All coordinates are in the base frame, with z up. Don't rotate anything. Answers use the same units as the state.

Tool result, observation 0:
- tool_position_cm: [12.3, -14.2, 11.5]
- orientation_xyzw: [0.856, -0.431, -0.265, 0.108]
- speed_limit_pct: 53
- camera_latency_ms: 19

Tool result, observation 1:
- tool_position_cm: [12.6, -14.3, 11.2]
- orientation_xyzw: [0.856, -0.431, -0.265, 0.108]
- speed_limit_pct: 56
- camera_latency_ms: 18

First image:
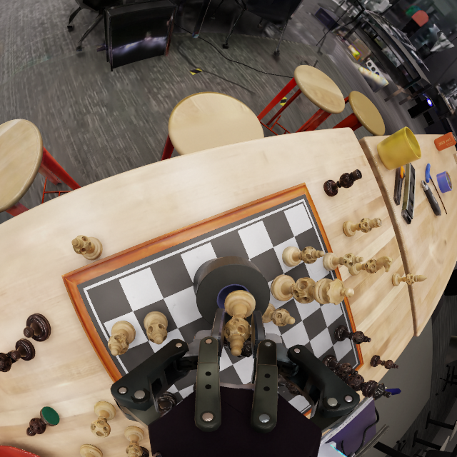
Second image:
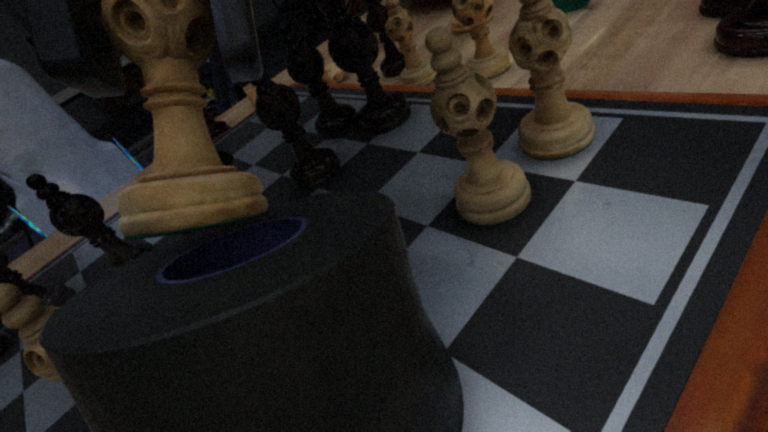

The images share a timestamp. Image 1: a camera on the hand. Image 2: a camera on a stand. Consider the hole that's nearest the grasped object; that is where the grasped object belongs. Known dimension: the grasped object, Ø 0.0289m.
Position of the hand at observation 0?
[12.3, -14.2, 11.5]
